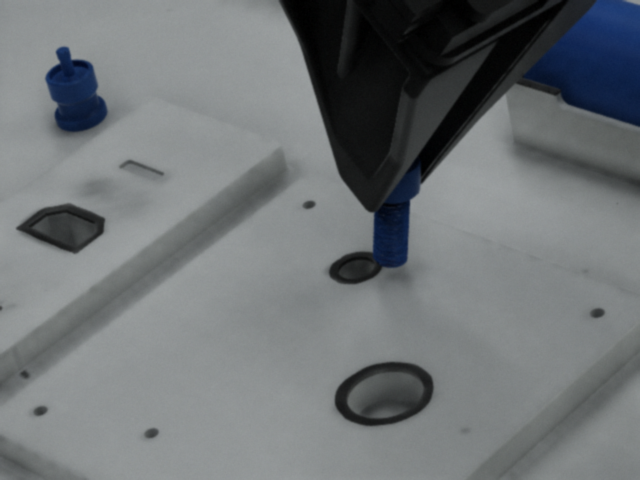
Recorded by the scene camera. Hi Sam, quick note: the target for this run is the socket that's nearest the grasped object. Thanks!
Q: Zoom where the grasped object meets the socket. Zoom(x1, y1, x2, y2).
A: zoom(290, 140, 490, 340)
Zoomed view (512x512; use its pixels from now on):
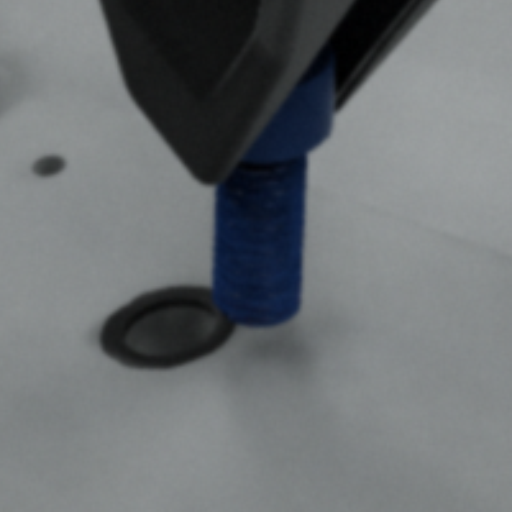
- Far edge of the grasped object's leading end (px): (250, 273)
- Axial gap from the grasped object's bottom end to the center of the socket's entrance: 4.7 mm
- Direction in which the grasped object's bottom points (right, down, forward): [0.03, 0.79, 0.62]

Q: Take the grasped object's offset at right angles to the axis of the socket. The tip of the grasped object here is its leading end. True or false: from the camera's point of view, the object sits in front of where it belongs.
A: True

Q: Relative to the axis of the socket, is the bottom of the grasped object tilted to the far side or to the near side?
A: Far side

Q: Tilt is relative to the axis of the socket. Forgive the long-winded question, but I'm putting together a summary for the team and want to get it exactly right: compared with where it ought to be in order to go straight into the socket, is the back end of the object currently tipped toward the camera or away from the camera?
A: Toward
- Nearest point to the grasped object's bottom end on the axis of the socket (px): (160, 285)
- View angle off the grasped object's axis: 51.4 degrees
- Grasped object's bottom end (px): (256, 301)
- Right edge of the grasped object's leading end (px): (301, 296)
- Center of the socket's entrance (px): (169, 326)
